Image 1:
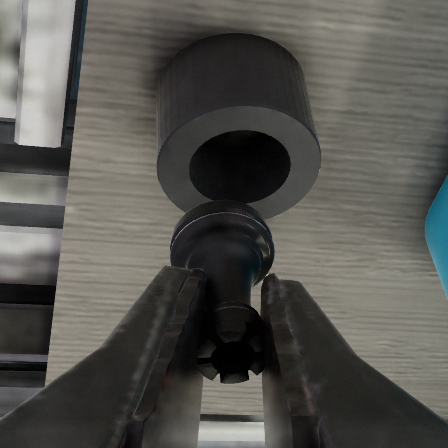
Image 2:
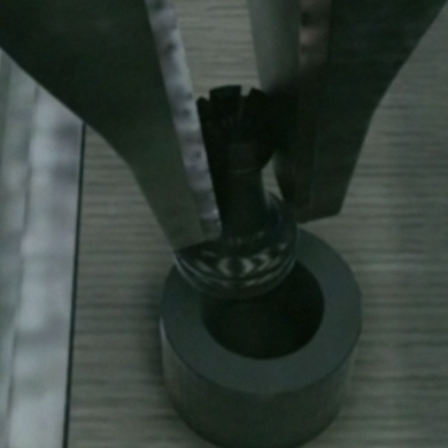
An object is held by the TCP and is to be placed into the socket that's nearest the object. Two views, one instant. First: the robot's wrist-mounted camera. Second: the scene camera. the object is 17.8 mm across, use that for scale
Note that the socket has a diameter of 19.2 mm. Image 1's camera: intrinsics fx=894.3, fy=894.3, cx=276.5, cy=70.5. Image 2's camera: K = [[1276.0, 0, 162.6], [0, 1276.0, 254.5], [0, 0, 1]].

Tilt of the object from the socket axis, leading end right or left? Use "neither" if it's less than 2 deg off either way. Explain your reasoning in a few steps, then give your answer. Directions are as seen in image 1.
Leading end at (220, 237)
20 mm back along its center line: (229, 322)
If it were straight, that would be at (228, 334)
The difference has a component of 2.4 px right
At about 6.47 px/mm, that's 2.4 / 6.47 = 0.4 mm
Its tail end leans asin(0.4 / 20) = 1° that way, so its leading end points left
=> neither
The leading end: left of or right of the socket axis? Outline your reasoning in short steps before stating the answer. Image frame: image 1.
Leading end at (220, 237), socket at (240, 168)
Gap along the axis ≈ 16.6 mm
Pushed straight in, it lands at (215, 171)
Its miss has a component of 24.9 px left
Scale that way ≈ 5.32 px/mm
Offset = 24.9 / 5.32 = 4.7 mm
=> left
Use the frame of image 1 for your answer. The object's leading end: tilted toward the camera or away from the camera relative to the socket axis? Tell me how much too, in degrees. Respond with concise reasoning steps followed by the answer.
Leading end at (220, 237)
20 mm back along its center line: (229, 322)
If it were straight, that would be at (228, 334)
The difference has a component of 11.1 px toward the camera
At about 3.96 px/mm, that's 11.1 / 3.96 = 2.8 mm
Its tail end leans asin(2.8 / 20) = 8° that way, so its leading end points away from the camera
=> away, 8 deg
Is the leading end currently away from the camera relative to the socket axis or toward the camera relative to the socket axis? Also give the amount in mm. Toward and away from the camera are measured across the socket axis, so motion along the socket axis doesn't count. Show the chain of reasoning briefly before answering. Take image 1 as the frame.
Image 1: leading end at (220, 237), socket at (240, 168)
Image 2: leading end at (234, 252), socket at (261, 303)
Let g be the gap along the axis, d the offset away from image 1's camera, and s the offset to the right in image 1
s ≈ -4.7 mm
In image 1 it looks 11.5 mm out along the axis: 0.69 g + 0.72 d + 0.01 s = 11.5
In image 2 it looks 6.8 mm out along the axis: 0.5 g - 0.81 d + 0.3 s = 6.8
Solving: g = 16.6 mm, d = 0.1 mm
=> away, 0.1 mm
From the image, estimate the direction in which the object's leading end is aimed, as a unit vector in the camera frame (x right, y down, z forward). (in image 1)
[-0.12, -0.49, 0.86]
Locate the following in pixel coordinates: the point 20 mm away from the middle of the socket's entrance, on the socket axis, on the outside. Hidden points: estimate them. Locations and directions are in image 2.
(267, 232)
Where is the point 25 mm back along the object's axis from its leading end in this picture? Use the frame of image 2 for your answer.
(234, 126)
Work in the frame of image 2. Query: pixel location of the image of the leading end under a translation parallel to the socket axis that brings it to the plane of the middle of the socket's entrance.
(232, 310)
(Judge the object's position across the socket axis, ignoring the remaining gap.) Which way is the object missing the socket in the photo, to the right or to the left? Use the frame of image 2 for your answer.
It's missing it to the left.
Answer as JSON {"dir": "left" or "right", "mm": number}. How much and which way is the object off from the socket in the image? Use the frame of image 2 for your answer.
{"dir": "left", "mm": 4.4}
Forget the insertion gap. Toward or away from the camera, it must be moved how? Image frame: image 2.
Away from the camera
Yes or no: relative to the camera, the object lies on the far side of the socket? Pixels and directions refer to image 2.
No
